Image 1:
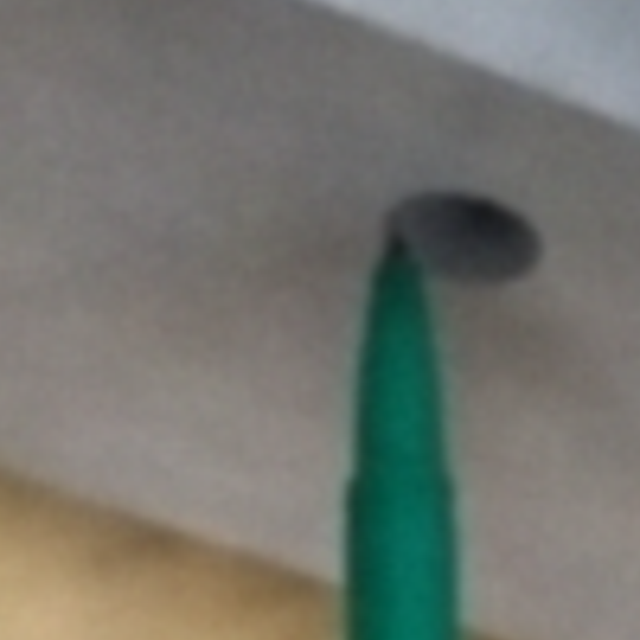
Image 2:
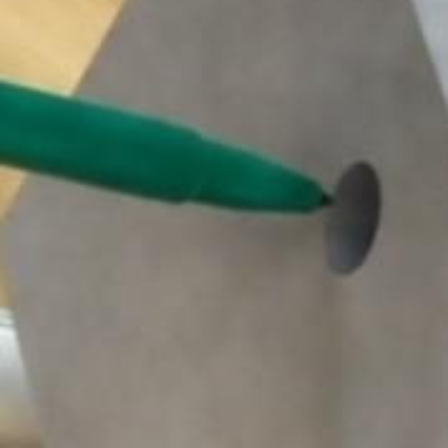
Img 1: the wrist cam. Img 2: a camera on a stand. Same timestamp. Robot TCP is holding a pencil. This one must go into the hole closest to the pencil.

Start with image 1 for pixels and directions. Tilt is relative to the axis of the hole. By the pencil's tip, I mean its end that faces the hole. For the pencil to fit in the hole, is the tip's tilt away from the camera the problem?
Yes
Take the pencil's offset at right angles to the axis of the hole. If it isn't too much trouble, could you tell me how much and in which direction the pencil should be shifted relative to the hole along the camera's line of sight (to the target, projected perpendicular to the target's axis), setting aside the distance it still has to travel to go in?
0.7 mm toward the camera
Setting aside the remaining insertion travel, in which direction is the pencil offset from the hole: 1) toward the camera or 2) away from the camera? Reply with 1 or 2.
2
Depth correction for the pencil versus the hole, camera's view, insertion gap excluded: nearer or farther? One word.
nearer
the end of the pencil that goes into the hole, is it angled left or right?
left
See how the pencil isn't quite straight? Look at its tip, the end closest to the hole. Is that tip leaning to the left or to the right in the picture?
Left
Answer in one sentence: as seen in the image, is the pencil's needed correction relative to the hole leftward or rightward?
Its needed correction is rightward.
